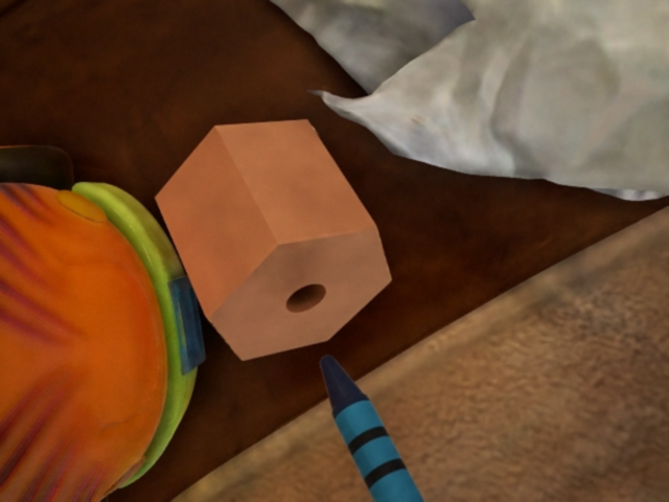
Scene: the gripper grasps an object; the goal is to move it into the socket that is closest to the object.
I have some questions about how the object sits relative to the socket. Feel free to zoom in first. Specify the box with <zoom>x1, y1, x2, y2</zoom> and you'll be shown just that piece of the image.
<zoom>190, 202, 490, 502</zoom>
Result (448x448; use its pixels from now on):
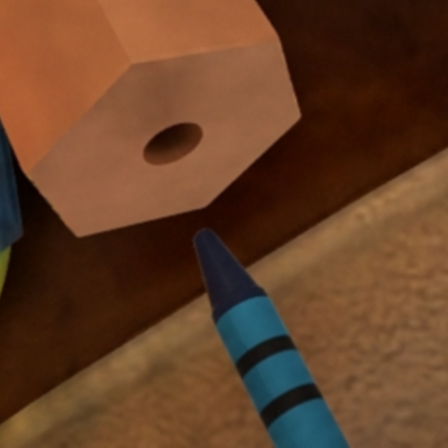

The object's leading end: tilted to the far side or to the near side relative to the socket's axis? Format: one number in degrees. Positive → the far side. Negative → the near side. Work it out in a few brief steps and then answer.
If it were straight, the object would be seen about 64° from end-on
It's seen about 65° from end-on
Its rear end leans 65 - 64 = 1° to the far side, so its leading end points to the near side
=> -1

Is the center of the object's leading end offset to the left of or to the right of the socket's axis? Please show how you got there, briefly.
Leading end at [201, 232], socket at [173, 144]
Gap along the axis ≈ 13.6 mm
Pushed straight in, it lands at [159, 152]
Its miss has a component of 16.1 px left
Scale that way ≈ 7.35 px/mm
Offset = 16.1 / 7.35 = 2.2 mm
=> Left

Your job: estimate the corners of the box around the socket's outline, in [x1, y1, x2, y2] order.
[142, 122, 202, 165]

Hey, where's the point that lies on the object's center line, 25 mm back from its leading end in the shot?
[290, 405]

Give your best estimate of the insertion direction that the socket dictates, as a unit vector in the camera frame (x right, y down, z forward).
[-0.43, -0.72, 0.55]

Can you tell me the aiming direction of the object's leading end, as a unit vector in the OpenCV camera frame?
[-0.43, -0.73, 0.53]

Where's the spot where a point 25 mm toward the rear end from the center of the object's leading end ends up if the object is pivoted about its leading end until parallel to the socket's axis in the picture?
[290, 403]

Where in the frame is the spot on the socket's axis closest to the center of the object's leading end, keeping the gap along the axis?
[215, 223]
